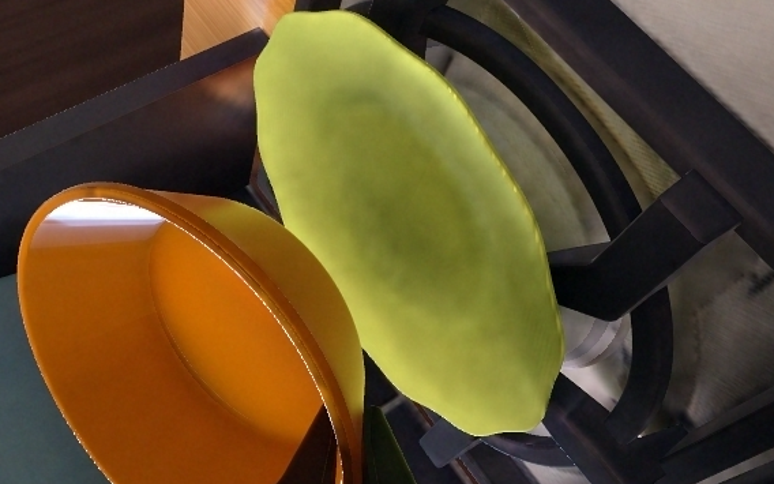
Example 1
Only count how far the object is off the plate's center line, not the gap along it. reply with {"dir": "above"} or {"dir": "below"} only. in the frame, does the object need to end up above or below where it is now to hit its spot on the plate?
{"dir": "above"}
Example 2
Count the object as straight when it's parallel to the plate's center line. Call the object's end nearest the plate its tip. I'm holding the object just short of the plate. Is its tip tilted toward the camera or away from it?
Away from the camera.
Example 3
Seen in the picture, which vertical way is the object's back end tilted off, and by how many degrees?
Down, 8°
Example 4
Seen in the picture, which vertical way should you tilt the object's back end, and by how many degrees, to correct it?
Up, 8°
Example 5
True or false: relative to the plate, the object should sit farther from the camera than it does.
True
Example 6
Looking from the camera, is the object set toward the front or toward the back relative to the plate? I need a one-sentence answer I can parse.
It is set toward the front.
